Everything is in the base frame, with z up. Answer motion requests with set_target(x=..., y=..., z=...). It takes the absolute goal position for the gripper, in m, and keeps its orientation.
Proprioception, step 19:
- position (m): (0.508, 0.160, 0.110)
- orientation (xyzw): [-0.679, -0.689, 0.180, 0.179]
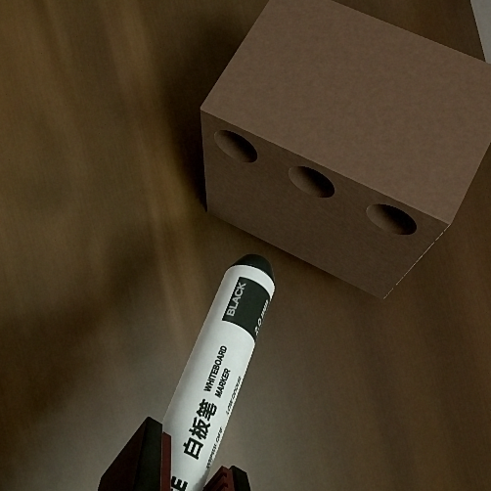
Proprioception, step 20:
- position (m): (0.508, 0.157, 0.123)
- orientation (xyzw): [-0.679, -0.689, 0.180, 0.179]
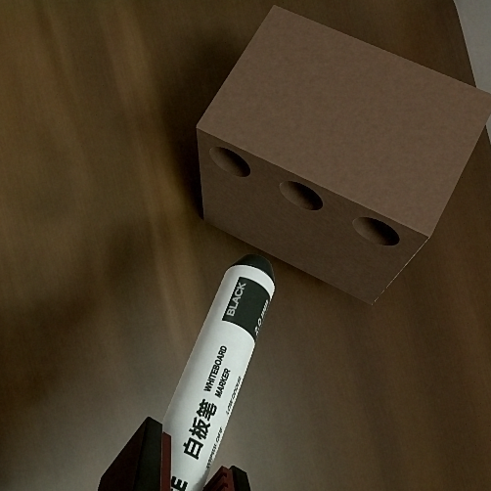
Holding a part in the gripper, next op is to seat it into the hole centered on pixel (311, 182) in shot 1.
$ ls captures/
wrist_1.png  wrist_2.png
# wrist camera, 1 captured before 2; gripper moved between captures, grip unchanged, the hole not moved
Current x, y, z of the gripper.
(0.508, 0.157, 0.123)

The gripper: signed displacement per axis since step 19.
(0.000, -0.003, 0.013)
